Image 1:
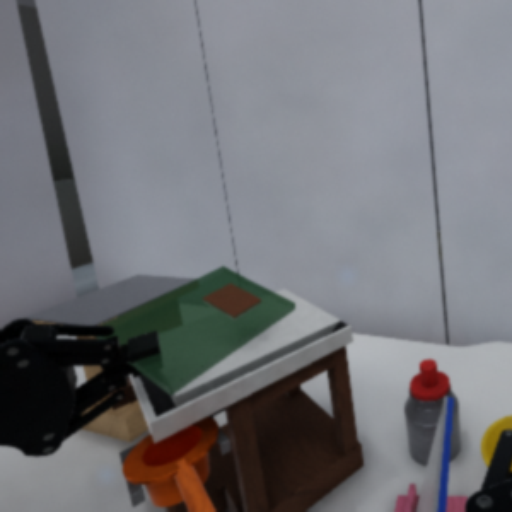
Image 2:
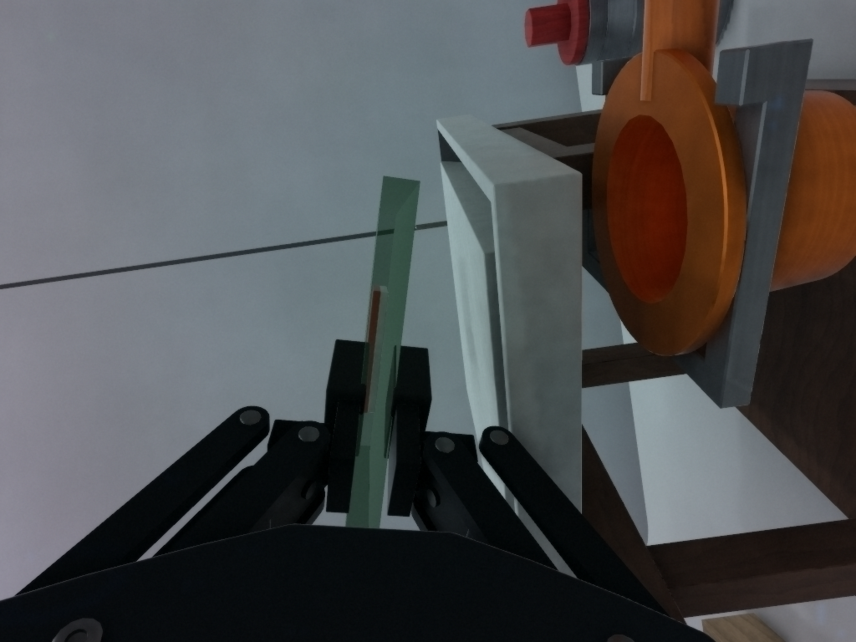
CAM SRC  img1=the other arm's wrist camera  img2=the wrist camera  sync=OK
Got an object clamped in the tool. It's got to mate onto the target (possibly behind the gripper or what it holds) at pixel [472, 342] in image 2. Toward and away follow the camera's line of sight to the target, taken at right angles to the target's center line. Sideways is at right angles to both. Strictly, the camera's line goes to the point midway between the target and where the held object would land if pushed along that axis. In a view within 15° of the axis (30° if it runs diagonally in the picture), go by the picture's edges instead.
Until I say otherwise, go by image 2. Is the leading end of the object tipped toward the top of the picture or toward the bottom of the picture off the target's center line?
down

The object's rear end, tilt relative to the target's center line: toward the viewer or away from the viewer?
toward

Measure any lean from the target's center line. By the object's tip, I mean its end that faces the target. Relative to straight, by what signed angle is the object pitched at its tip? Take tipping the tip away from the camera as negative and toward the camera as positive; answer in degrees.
-8.9°

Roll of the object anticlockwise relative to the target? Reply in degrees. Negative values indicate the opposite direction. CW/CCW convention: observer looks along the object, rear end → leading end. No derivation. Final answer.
17.2

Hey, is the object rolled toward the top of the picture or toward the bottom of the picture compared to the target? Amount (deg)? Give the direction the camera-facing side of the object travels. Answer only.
17.2° up

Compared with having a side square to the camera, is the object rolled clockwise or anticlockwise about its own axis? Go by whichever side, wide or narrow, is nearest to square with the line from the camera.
clockwise

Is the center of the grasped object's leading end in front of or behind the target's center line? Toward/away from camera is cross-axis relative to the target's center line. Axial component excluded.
in front

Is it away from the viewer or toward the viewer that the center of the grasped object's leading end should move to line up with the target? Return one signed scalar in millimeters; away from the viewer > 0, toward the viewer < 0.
27.1
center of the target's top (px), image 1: (236, 336)
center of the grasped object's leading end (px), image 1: (202, 321)
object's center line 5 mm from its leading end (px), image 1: (201, 316)
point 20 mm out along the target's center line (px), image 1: (232, 315)
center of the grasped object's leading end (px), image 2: (385, 364)
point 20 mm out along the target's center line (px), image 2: (415, 350)
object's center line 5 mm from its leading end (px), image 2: (368, 362)
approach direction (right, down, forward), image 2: [0.99, -0.14, -0.01]
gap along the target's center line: 28.0 mm
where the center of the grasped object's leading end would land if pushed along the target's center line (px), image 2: (479, 351)
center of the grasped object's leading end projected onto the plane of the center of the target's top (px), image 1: (208, 354)
